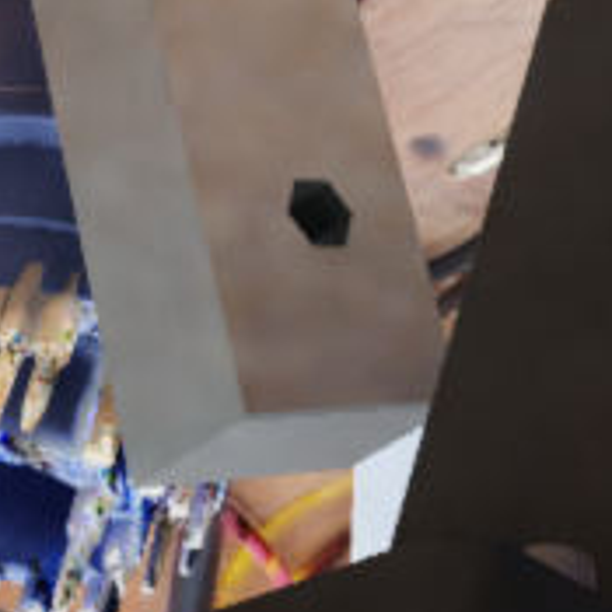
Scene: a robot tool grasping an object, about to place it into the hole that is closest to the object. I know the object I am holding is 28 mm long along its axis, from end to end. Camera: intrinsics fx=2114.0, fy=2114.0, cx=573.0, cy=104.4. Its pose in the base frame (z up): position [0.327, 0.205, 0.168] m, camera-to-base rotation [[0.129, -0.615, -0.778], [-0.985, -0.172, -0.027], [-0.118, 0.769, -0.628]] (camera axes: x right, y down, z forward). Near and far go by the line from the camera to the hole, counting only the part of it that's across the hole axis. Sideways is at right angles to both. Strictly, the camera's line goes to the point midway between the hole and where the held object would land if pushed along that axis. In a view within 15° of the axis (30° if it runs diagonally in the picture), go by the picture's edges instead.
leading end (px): [451, 173]
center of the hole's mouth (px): [320, 213]
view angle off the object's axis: 47°
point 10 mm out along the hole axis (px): [380, 170]
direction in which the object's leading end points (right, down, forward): [-0.68, 0.35, 0.64]
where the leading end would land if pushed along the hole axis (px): [315, 266]
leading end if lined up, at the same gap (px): [453, 117]
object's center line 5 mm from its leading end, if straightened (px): [485, 149]

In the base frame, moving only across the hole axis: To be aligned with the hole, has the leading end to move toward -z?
yes

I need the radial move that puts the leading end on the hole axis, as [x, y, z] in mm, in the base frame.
[0.5, 0.7, -5.8]

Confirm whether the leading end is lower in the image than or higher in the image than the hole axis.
lower

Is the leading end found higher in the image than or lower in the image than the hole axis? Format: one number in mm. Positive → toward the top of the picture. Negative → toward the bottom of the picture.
-3.9

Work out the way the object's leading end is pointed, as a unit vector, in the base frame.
[-0.80, 0.60, -0.05]

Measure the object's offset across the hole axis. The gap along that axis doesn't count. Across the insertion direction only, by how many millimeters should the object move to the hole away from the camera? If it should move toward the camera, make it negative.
+4.4 mm

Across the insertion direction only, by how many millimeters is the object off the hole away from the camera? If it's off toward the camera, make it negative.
-4.4 mm

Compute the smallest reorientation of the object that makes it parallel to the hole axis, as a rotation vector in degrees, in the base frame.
[1, 2, 5]

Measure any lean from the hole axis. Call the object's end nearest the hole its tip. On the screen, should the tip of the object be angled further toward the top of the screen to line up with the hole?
No
